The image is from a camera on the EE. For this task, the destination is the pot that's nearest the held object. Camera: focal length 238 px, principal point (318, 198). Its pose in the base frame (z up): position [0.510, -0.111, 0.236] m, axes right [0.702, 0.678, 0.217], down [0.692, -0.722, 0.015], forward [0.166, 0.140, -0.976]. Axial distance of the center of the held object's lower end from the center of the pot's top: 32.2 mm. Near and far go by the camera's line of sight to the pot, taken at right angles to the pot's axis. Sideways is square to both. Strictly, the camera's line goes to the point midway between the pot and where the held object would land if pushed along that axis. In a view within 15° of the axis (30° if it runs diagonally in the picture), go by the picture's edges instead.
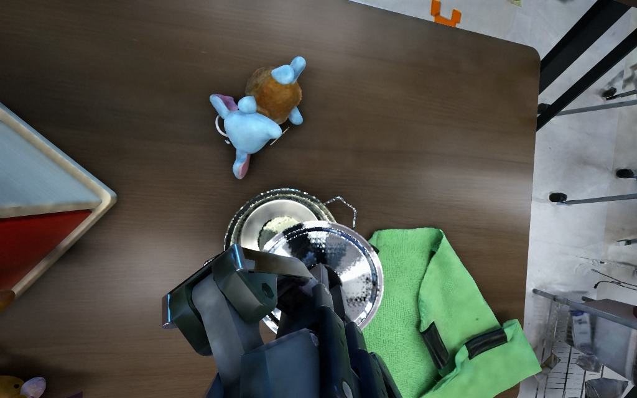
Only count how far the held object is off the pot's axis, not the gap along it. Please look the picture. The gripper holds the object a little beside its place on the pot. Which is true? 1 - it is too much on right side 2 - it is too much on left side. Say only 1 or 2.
1
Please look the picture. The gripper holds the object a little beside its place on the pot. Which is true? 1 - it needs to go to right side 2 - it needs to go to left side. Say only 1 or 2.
2
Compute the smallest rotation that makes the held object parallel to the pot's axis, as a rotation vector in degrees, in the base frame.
[-12, 4, 0]
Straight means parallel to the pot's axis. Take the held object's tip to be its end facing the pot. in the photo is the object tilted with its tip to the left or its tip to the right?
right
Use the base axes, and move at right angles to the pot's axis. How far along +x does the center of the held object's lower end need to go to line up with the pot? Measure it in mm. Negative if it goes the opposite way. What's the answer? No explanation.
-31.3
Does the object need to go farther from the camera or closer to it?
Closer to the camera, by 29.9 mm.
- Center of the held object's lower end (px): (317, 284)
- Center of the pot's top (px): (285, 246)
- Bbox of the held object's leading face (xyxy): [252, 221, 382, 344]
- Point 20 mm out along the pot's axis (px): (287, 252)
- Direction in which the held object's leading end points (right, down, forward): [-0.02, -0.12, 0.99]
